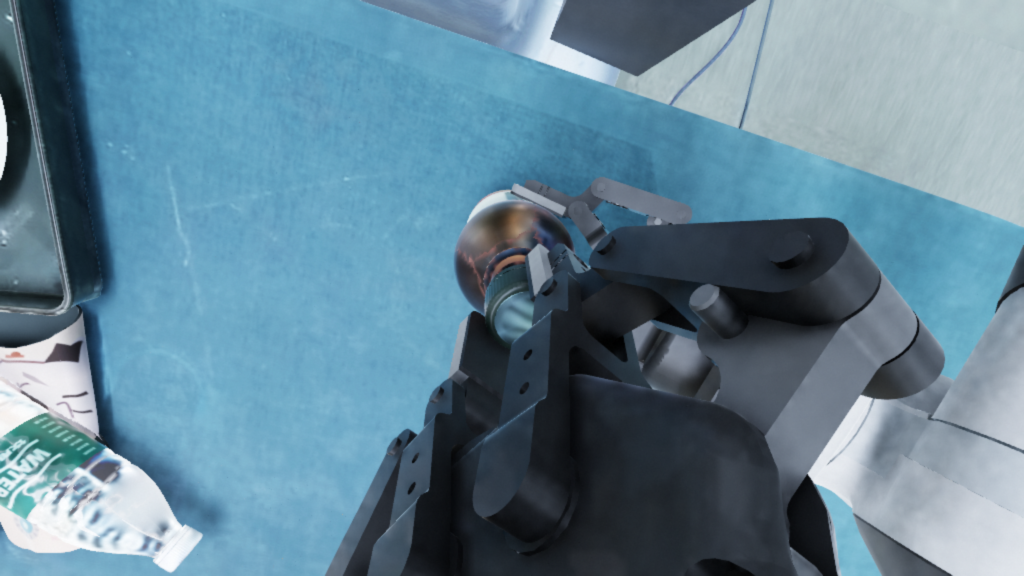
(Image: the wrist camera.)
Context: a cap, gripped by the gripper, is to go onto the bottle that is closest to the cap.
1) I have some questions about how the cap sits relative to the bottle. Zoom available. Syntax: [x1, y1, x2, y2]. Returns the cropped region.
[470, 220, 600, 350]
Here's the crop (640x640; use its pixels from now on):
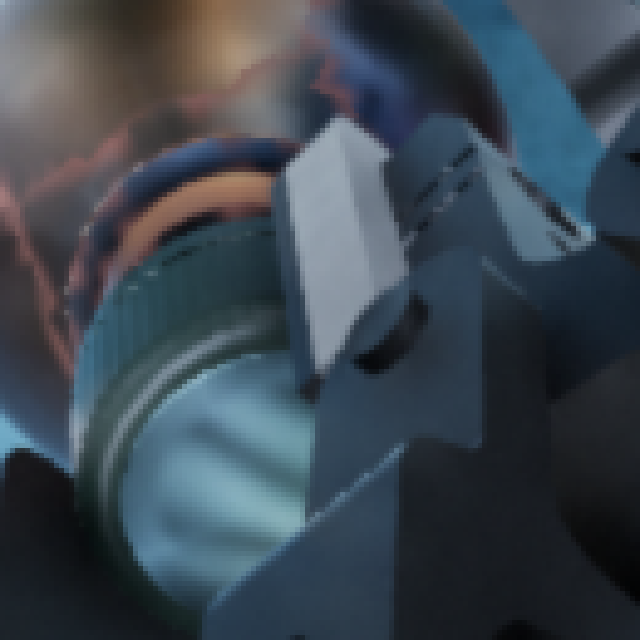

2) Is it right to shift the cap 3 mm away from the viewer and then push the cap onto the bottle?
Not yet. Swing the cap's tail end 14° toward the viewer, pivoting on its leading end. Then make that move, and guide it straight on.
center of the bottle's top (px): (250, 348)
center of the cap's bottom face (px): (260, 382)
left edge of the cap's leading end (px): (78, 423)
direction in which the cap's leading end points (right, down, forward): [-0.09, -0.48, 0.87]
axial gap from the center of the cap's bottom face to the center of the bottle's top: 20 mm
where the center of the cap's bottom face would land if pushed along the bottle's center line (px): (245, 316)
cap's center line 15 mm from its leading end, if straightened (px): (274, 442)
